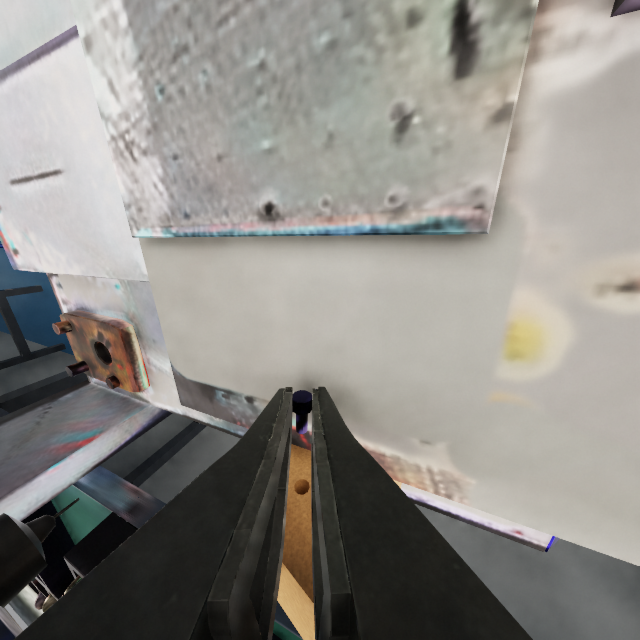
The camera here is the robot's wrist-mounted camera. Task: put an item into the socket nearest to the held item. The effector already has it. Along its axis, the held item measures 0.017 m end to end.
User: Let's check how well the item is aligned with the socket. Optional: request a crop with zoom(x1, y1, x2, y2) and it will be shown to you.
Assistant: zoom(220, 370, 360, 510)
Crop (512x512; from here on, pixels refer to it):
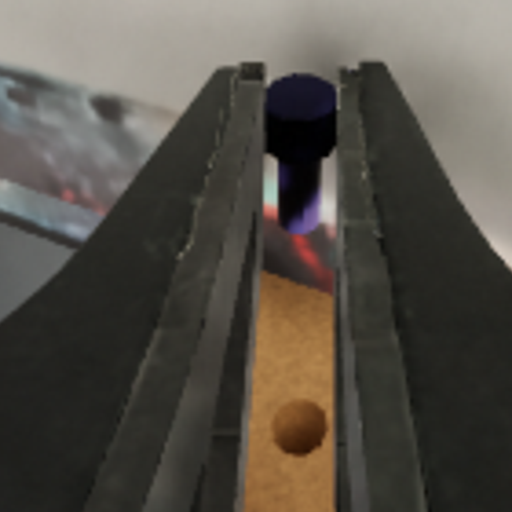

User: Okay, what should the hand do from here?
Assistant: Swing the item's rear end 3° towards the camera, pivoting on its leading end. Shift the item 4 mm towards the camera. Then slide it straight in.
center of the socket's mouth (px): (299, 426)
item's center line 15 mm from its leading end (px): (299, 110)
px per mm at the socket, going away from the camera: 8.2
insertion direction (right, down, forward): [-0.02, 0.94, 0.34]
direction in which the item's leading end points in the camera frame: [-0.03, 0.95, 0.30]
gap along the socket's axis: 28 mm
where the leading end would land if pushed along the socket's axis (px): (300, 397)
